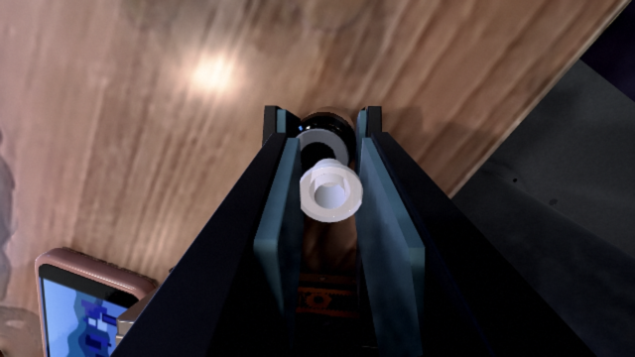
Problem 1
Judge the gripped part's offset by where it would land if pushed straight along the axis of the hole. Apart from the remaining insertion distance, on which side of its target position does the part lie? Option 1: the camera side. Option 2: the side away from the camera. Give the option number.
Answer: 2
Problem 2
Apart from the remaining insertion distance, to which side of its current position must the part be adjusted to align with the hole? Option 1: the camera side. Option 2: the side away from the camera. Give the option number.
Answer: 1
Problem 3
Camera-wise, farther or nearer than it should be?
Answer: Farther
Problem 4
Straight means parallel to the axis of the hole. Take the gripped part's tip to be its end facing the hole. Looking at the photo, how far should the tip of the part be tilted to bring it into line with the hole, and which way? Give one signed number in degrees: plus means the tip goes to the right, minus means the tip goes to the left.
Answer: 8°
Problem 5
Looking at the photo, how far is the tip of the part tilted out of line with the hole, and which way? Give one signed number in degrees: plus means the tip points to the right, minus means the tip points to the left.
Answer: -8°
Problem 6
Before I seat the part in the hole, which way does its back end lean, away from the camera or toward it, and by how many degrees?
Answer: Away from the camera, by 7 degrees.
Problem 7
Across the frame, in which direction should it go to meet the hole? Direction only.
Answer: left
